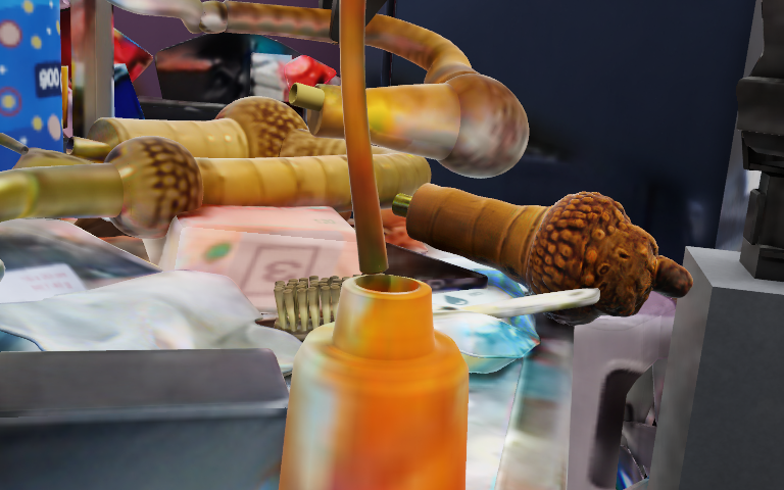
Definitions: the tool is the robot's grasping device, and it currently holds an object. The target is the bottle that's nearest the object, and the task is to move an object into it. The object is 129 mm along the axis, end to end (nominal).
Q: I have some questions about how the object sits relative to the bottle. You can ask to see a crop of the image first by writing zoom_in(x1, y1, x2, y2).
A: zoom_in(290, 150, 480, 340)
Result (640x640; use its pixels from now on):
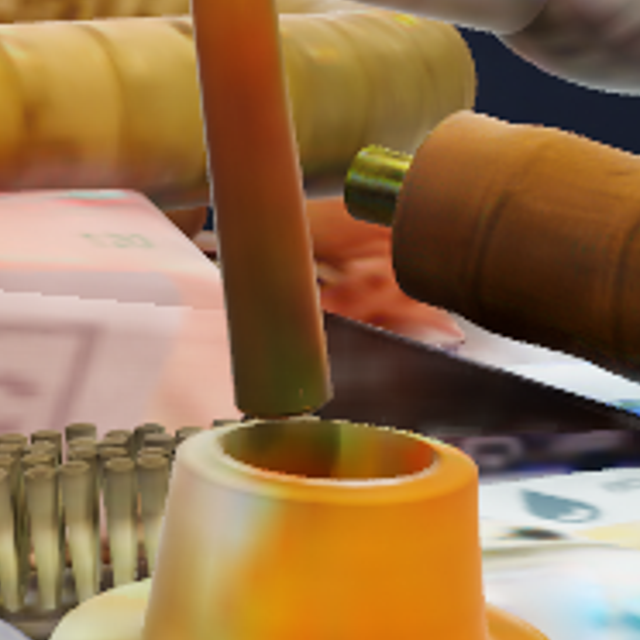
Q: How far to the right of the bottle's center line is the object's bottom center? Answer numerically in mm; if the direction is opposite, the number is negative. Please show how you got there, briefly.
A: Bottom at (283, 413), bottle at (328, 449)
Gap along the axis ≈ 1.2 mm
Pushed straight in, it lands at (282, 429)
Its miss has a component of 47.2 px left
Scale that way ≈ 14.44 px/mm
Offset = 47.2 / 14.44 = 3.3 mm
=> -3.3
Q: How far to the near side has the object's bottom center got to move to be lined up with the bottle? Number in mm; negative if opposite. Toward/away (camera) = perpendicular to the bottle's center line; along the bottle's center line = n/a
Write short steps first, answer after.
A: Bottom at (283, 413), bottle at (328, 449)
Gap along the axis ≈ 1.2 mm
Pushed straight in, it lands at (282, 429)
Its miss has a component of 16.7 px to the far side
Scale that way ≈ 3.96 px/mm
Offset = 16.7 / 3.96 = 4.2 mm
=> 4.2
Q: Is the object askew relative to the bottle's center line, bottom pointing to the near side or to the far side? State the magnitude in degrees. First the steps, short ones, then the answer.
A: If it were straight, the object would be seen about 75° from end-on
It's seen about 79° from end-on
Its tail end leans 79 - 75 = 4° to the far side, so its bottom points to the near side
=> 4 degrees to the near side
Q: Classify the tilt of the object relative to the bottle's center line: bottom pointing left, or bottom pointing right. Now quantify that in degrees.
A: 7 degrees right
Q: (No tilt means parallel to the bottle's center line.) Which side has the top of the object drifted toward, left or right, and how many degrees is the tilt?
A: Left, 7°
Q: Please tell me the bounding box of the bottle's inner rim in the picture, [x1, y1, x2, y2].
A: [221, 420, 435, 480]
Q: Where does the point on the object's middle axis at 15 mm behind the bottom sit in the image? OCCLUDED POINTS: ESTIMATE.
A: (271, 200)
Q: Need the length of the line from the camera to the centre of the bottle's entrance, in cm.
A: 18.9 cm
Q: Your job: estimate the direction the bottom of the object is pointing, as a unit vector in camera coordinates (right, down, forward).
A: [0.05, 0.99, 0.16]
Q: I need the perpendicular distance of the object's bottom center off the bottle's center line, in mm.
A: 5.3
